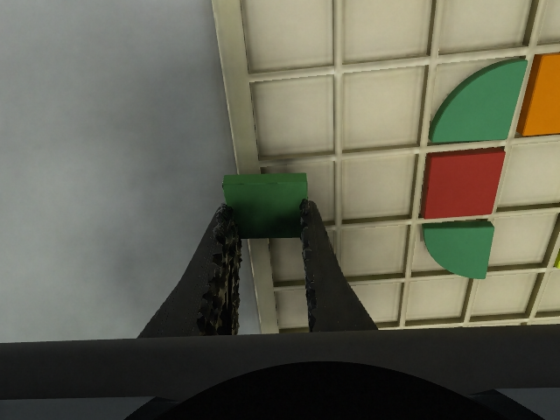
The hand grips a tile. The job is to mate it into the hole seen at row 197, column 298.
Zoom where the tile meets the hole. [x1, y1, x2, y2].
[150, 60, 380, 290]
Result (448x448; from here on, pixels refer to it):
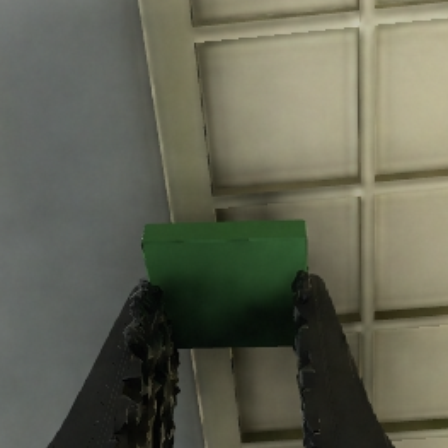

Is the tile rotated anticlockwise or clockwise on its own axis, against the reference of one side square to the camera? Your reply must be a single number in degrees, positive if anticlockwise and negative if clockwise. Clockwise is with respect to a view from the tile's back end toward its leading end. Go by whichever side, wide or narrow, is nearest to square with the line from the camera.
6

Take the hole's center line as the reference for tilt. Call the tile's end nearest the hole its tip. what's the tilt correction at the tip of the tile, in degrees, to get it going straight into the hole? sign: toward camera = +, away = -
-16°

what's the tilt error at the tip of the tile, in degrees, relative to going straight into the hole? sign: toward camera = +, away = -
+16°

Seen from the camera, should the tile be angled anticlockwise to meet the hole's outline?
Yes

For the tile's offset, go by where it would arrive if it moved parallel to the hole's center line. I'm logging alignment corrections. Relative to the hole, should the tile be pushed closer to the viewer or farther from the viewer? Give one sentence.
It should be pushed farther from the viewer.

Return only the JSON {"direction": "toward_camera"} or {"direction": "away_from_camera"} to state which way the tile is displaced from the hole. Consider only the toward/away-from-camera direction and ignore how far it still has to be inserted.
{"direction": "toward_camera"}

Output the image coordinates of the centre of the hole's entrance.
(290, 267)

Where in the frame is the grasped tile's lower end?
(230, 278)

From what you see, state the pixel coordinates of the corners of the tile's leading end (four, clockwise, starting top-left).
(143, 222), (306, 218), (305, 327), (165, 330)

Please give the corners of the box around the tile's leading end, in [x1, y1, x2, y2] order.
[143, 218, 306, 330]

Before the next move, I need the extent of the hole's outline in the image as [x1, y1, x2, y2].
[211, 195, 362, 332]

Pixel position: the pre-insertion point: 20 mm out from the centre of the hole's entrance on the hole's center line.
(295, 323)

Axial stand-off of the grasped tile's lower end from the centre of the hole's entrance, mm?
16 mm

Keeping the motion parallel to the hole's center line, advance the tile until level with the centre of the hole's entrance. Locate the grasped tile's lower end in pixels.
(232, 238)

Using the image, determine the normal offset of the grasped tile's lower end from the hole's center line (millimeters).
13 mm
